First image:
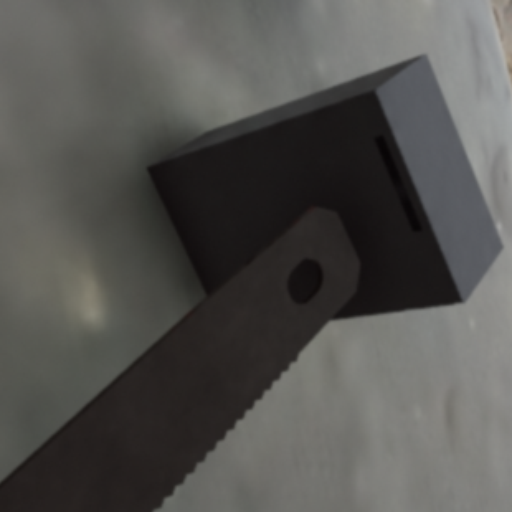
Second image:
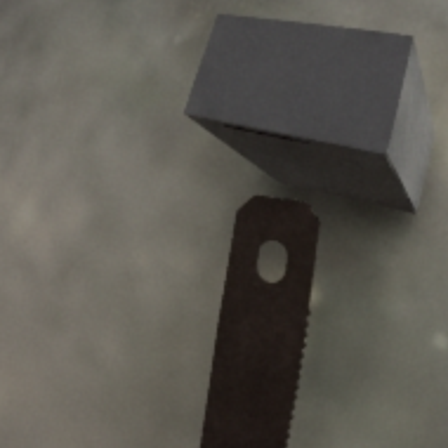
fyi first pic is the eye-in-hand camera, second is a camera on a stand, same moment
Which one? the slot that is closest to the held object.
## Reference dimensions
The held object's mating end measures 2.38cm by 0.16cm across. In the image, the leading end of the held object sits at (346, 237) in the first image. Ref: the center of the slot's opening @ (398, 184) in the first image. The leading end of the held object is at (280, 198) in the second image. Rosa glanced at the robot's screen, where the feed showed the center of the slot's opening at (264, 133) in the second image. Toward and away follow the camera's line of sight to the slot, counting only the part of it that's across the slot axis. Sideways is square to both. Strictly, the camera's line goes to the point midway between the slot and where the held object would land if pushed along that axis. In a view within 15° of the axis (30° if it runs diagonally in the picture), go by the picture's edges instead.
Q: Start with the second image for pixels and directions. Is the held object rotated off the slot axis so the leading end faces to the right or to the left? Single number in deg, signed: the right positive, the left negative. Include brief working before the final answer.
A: Leading end at (280, 198)
50 mm back along its center line: (254, 378)
If it were straight, that would be at (222, 378)
The difference has a component of 31.7 px to the right
At about 3.75 px/mm, that's 31.7 / 3.75 = 8.5 mm
Its tail end leans asin(8.5 / 50) = 10° that way, so its leading end points to the left
=> -10

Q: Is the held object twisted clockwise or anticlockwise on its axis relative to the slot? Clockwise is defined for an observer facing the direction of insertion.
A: clockwise

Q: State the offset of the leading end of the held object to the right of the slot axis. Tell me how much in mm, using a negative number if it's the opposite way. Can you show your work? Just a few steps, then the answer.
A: Leading end at (280, 198), slot at (264, 133)
Gap along the axis ≈ 13.8 mm
Pushed straight in, it lands at (295, 148)
Its miss has a component of 33.9 px to the right
Scale that way ≈ 3.83 px/mm
Offset = 33.9 / 3.83 = 8.9 mm
=> 8.9

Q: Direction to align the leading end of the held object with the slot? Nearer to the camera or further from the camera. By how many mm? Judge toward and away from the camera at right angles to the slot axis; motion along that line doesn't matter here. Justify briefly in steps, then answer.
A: The second image: leading end at (280, 198), slot at (264, 133)
The first image: leading end at (346, 237), slot at (398, 184)
Let g be the gap along the axis, d the offset away from the second image's camera, and s the offset to the right in the second image
s ≈ 8.9 mm
In the second image it looks 14.9 mm out along the axis: 0.98 g + 0.21 d - 0.01 s = 14.9
In the first image it looks 0.6 mm across the axis (down is positive): -0.75 d + 0.66 s = 0.6
Solving: g = 13.8 mm, d = 7.0 mm
=> nearer, 7.0 mm

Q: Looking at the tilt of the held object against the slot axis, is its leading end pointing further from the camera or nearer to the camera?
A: nearer

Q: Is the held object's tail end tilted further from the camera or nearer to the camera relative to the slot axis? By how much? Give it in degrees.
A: further, 8°
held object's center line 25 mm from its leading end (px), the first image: (280, 302)
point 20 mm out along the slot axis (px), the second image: (241, 208)
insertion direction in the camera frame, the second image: [0.31, -0.93, 0.21]
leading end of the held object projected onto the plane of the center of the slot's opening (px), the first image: (372, 213)
